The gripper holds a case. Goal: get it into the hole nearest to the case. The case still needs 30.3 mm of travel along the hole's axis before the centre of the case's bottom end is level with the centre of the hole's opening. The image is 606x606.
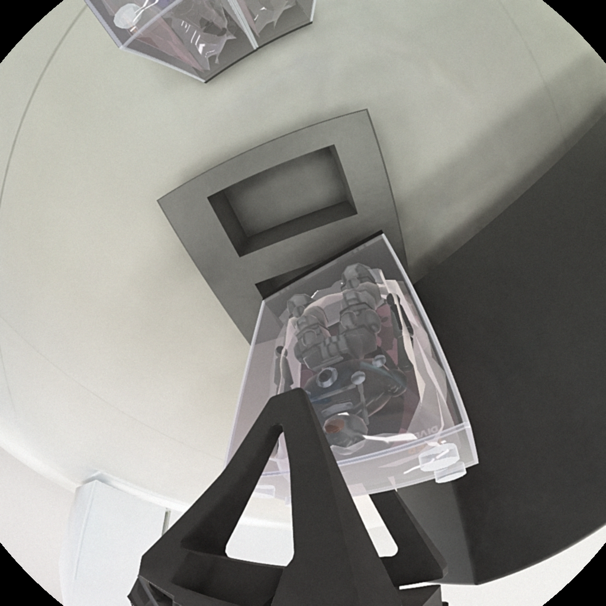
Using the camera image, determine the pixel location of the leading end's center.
x=338, y=291
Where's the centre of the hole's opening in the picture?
x=320, y=290
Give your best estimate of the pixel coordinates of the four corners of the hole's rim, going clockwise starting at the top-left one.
x=254, y=283, x=367, y=244, x=380, y=297, x=280, y=328
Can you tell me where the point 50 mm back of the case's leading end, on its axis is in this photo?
x=344, y=349
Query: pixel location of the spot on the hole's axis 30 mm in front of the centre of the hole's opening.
x=323, y=315
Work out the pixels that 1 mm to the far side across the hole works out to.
1.1
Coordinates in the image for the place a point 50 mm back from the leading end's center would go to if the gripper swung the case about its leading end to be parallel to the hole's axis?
x=351, y=348
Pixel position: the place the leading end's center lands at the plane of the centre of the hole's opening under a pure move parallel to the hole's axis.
x=332, y=267
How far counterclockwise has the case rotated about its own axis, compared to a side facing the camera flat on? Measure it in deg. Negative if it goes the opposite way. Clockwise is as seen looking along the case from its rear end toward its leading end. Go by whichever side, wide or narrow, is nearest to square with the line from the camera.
+25
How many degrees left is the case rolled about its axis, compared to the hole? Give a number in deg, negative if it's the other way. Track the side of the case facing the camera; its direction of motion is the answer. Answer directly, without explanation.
+13
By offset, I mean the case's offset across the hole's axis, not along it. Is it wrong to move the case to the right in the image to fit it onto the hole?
Yes
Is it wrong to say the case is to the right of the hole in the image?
No
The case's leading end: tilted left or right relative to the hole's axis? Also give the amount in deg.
Right, 4 degrees
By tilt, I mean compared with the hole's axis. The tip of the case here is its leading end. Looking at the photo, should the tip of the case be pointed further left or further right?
It should be pointed further left.
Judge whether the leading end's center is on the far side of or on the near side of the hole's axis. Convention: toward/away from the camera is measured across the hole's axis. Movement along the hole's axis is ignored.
Near side
